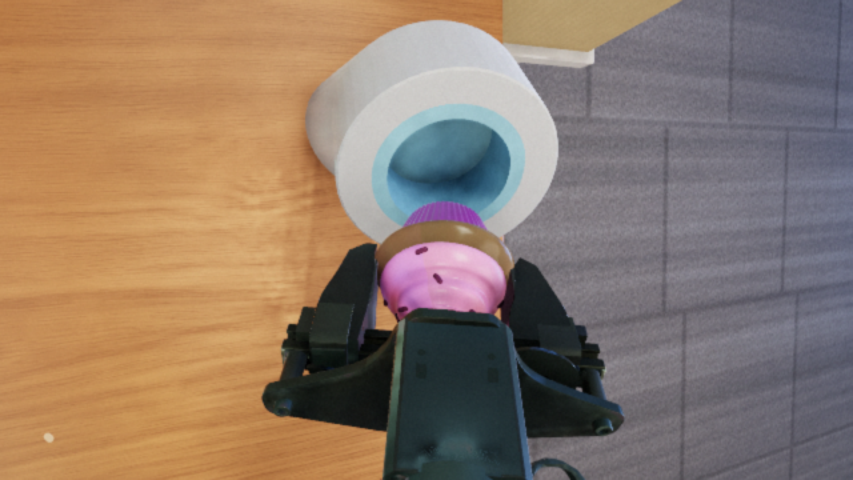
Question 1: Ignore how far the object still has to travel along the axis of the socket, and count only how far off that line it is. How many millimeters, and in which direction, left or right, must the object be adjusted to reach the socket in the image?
8.1 mm, right

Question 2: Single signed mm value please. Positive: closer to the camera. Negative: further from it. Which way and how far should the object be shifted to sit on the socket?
6.7

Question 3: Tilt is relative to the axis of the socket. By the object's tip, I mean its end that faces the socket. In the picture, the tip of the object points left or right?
right

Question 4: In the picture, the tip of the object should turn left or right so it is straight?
left

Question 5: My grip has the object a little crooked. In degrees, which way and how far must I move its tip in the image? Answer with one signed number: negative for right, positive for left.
12.2°
